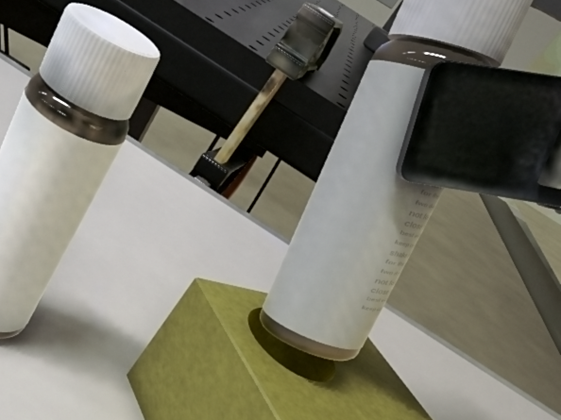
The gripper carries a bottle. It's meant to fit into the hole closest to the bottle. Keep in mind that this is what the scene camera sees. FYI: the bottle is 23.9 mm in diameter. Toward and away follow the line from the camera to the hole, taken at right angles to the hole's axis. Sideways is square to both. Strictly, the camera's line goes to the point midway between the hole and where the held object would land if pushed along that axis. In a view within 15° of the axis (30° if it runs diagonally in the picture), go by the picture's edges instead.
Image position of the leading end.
(305, 338)
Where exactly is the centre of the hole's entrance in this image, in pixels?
(291, 343)
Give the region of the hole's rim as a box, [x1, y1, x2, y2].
[247, 307, 335, 381]
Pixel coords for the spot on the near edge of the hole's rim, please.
(275, 360)
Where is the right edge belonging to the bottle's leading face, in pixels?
(353, 360)
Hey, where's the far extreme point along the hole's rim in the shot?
(306, 327)
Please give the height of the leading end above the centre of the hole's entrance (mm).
4.2 mm
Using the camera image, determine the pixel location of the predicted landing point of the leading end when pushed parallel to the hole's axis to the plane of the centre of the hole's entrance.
(293, 351)
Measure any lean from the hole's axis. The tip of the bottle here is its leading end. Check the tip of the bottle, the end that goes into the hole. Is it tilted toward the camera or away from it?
Toward the camera
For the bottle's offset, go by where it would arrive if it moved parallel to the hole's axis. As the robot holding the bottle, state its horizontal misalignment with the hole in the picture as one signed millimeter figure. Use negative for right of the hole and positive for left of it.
-1.6 mm
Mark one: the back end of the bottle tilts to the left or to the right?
left
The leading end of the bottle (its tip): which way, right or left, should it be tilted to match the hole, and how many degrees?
Left, 16°
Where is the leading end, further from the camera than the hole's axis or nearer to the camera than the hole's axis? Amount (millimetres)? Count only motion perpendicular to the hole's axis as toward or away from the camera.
nearer, 2.6 mm
